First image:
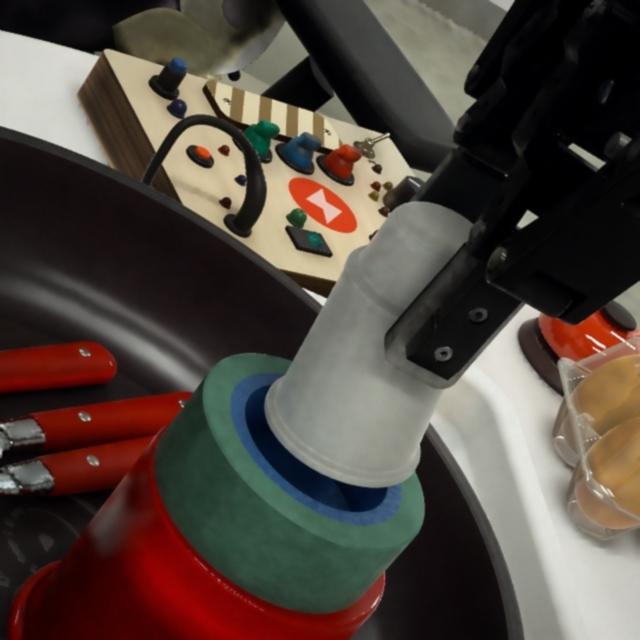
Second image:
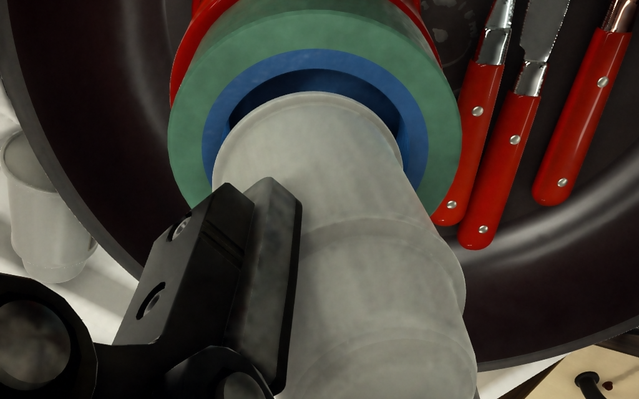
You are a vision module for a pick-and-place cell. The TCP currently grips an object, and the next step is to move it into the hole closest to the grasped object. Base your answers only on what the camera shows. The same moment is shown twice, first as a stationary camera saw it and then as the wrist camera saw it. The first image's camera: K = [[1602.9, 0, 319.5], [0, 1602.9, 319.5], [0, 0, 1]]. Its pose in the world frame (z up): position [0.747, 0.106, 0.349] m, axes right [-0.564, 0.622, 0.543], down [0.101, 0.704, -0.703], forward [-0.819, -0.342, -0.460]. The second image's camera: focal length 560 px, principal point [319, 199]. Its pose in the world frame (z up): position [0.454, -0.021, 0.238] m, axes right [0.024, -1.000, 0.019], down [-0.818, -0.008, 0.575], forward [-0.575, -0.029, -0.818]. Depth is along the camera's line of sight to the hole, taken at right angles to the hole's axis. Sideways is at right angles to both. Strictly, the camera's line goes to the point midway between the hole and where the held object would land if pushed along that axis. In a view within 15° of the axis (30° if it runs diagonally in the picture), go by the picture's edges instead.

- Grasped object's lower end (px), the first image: [341, 431]
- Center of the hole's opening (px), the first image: [317, 446]
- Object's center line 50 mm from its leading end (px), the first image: [412, 290]
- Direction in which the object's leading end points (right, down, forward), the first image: [-0.37, 0.78, 0.50]
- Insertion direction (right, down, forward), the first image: [-0.54, 0.70, 0.46]
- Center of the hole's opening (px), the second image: [315, 158]
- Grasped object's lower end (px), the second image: [308, 182]
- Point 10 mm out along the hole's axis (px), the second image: [316, 179]
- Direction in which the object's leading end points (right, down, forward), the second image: [-0.17, -0.46, 0.87]
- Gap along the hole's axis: 7.8 mm
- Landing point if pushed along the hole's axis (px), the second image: [308, 166]
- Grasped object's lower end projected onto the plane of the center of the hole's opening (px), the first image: [325, 449]
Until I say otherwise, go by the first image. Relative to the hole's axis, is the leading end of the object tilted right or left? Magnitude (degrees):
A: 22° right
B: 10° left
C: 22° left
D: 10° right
D
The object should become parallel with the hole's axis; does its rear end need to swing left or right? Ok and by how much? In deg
Right, 10°
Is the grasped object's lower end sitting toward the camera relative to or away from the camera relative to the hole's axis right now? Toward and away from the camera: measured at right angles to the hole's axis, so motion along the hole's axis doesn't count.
Away
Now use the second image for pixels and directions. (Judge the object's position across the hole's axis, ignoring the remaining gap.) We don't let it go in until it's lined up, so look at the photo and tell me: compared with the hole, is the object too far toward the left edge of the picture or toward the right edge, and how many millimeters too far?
Toward the left edge, 1.8 mm
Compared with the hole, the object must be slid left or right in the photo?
Right
